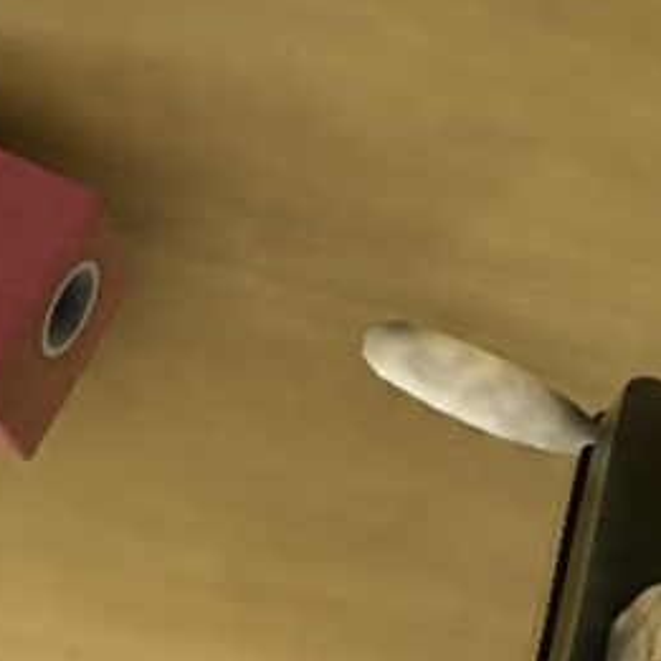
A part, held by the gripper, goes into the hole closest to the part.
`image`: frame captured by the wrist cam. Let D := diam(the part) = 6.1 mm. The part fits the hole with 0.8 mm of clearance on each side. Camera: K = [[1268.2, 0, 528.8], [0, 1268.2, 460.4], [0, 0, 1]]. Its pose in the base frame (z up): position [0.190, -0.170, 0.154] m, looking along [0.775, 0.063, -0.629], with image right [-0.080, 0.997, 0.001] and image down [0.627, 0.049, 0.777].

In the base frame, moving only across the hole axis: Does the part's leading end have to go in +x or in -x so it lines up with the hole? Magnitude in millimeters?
+x, 8.9 mm

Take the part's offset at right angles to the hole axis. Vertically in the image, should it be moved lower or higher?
Lower

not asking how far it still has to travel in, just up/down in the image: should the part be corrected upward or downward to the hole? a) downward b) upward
a

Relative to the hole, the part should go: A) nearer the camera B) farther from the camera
B

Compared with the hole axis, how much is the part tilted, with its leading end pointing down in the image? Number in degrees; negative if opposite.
0

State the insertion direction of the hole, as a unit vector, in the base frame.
[-0.20, -0.93, -0.31]

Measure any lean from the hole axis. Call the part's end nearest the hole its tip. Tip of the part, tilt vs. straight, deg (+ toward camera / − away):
4°

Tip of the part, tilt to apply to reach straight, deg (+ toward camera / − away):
-4°

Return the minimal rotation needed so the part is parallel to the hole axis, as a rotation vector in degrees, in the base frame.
[2, -1, 3]

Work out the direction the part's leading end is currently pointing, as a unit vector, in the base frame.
[-0.25, -0.93, -0.27]

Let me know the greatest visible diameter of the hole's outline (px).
87 px

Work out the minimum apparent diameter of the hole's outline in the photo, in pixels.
31 px

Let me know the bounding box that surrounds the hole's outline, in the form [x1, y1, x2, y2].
[47, 268, 93, 349]

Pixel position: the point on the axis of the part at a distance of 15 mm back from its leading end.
(523, 408)

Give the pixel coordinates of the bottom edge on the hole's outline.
(52, 348)

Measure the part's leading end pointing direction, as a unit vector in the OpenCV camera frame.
[-0.91, -0.41, -0.09]

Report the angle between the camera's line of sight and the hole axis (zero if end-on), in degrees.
70°

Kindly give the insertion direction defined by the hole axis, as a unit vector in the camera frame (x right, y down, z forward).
[-0.91, -0.41, -0.02]

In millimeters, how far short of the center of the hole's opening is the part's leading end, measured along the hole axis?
25.5 mm

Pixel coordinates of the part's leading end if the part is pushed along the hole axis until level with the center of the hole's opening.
(91, 212)

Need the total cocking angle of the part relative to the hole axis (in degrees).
4°
